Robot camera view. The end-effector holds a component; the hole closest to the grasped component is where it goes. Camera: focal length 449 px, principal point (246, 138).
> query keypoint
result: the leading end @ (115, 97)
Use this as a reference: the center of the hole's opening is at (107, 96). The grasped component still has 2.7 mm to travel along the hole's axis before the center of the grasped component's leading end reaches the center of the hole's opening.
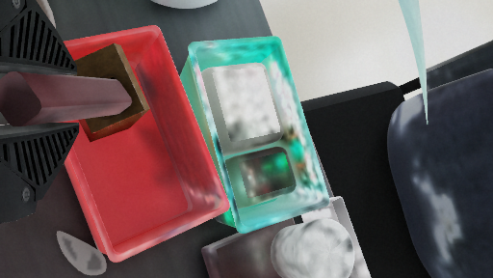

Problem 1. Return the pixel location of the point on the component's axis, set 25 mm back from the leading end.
(100, 97)

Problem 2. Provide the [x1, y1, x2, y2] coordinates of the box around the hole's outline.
[88, 76, 126, 117]

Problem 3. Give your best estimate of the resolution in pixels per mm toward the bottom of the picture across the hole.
1.6

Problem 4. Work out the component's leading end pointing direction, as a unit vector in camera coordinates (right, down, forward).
[0.07, -0.10, 0.99]

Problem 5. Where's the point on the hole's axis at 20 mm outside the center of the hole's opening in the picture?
(98, 97)

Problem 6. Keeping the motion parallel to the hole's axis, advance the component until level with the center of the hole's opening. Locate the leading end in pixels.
(116, 97)

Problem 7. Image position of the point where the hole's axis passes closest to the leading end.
(106, 97)

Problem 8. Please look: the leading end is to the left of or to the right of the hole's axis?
right

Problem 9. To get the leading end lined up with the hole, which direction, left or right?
left

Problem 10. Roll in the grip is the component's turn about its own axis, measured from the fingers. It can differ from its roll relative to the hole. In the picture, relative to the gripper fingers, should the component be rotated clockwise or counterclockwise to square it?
It should be rotated clockwise.

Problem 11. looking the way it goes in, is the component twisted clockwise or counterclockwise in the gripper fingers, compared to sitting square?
counterclockwise

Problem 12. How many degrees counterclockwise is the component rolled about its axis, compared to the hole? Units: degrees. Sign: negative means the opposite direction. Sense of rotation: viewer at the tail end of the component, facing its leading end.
+12

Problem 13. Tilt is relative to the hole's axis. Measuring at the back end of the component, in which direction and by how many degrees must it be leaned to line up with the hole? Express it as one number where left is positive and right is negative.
-6°

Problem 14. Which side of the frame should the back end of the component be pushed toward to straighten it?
Right

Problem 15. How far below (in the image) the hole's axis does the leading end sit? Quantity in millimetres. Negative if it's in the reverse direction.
+0.1
